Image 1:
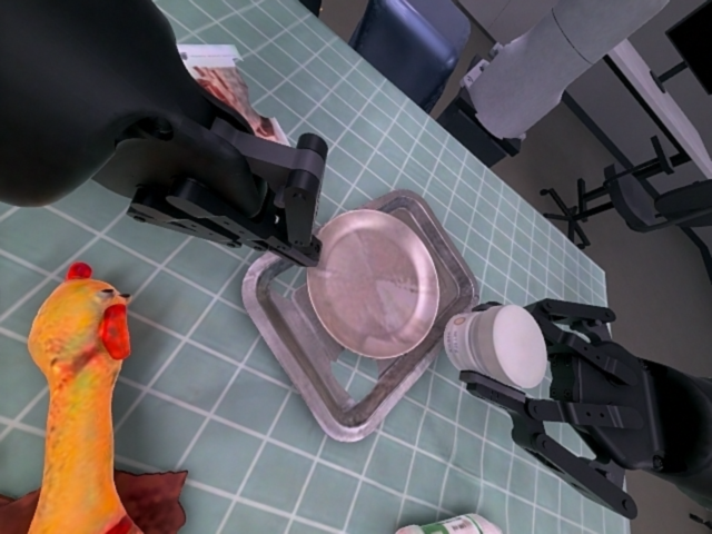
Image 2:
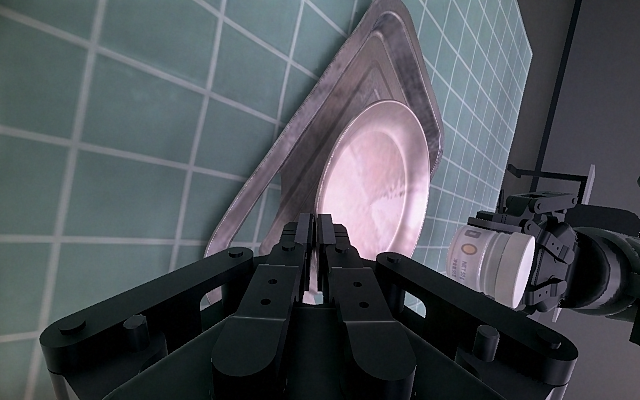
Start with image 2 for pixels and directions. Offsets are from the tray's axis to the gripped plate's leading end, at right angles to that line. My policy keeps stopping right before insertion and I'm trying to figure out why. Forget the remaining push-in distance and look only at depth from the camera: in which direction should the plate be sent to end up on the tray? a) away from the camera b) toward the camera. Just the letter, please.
a
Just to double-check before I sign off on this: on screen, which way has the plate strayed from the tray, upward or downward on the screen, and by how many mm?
Downward, 10.7 mm
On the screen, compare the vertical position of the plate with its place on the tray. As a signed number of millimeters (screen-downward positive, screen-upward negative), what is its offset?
+10.7 mm
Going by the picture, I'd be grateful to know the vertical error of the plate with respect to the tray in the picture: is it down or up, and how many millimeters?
Down, 10.7 mm
